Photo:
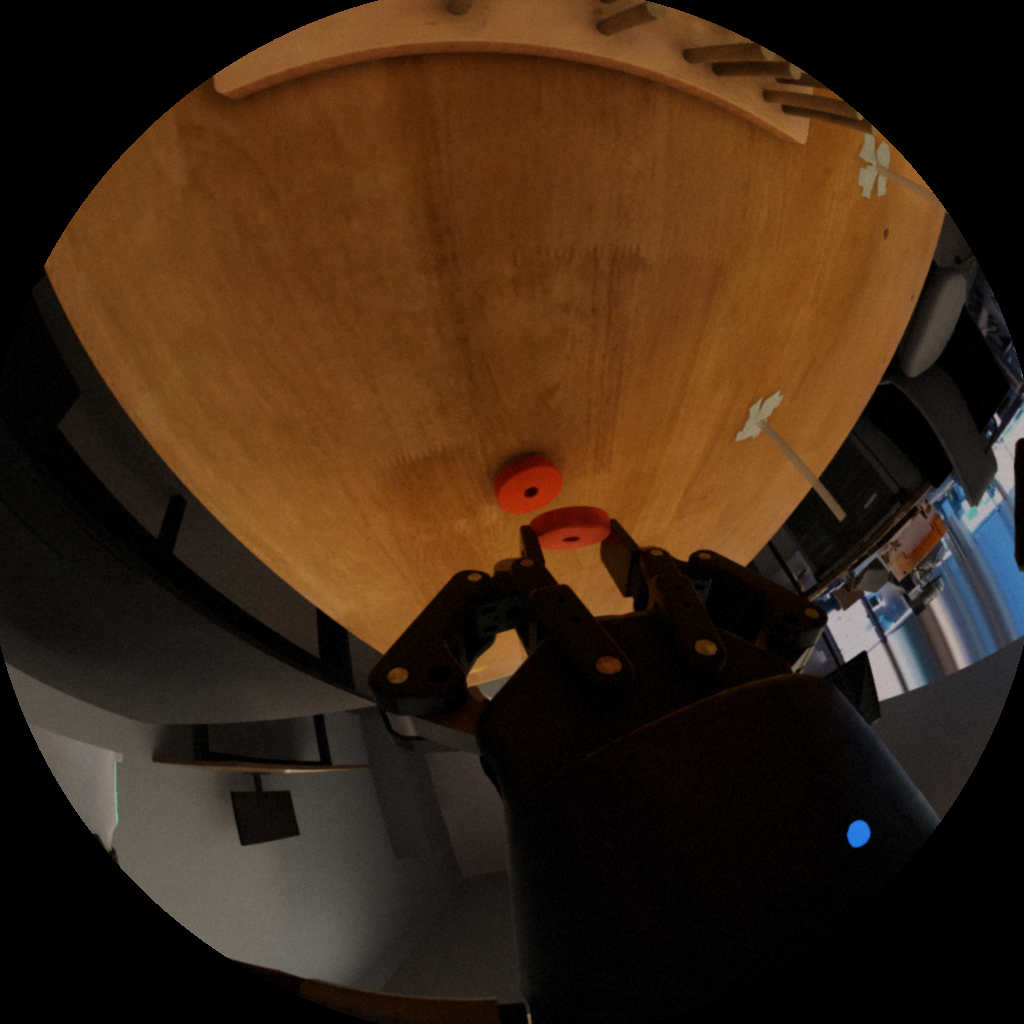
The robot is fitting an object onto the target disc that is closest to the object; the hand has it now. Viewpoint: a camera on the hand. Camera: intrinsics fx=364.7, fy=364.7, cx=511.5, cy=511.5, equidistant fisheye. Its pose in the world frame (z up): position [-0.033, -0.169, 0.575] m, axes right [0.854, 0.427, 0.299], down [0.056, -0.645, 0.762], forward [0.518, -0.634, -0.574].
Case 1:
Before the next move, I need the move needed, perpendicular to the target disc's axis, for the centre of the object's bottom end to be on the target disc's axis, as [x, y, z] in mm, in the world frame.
[-1.0, -14.3, 0.0]
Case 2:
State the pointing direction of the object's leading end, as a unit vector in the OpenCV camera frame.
[-0.07, -0.93, 0.35]
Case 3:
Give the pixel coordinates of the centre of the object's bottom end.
(568, 520)
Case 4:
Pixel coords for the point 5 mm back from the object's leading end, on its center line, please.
(570, 530)
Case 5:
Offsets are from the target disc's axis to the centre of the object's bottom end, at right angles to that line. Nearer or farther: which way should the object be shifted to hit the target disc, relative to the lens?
Farther
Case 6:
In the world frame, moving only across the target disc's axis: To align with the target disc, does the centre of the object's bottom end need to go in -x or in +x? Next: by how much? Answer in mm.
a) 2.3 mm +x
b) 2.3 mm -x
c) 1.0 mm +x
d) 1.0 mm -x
d
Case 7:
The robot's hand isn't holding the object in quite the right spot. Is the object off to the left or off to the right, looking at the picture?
It's off to the right.
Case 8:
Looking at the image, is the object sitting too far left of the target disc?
No
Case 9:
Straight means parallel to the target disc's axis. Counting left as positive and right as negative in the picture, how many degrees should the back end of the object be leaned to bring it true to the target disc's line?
-18°
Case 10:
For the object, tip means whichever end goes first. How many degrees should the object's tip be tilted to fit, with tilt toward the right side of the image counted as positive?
-18°
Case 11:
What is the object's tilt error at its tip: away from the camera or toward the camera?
The tip is off by 12° toward the camera.
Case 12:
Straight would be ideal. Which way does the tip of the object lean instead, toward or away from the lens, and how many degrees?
Toward the lens, 12°
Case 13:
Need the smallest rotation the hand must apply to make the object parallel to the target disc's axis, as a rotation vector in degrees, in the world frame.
[-21, 4, 0]
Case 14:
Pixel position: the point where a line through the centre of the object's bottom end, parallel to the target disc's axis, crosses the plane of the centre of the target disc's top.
(545, 473)
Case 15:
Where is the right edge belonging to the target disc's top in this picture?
(563, 477)
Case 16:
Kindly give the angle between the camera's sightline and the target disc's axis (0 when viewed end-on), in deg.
53°
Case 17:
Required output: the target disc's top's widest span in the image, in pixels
70 px
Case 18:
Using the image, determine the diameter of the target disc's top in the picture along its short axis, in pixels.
42 px
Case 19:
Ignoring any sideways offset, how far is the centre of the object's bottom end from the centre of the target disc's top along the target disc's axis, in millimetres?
30.5 mm
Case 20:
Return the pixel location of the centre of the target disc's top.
(531, 492)
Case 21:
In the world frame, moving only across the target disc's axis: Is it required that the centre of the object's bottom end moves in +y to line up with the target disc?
No
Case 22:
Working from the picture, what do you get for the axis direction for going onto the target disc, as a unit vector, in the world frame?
[0.00, 0.00, -1.00]
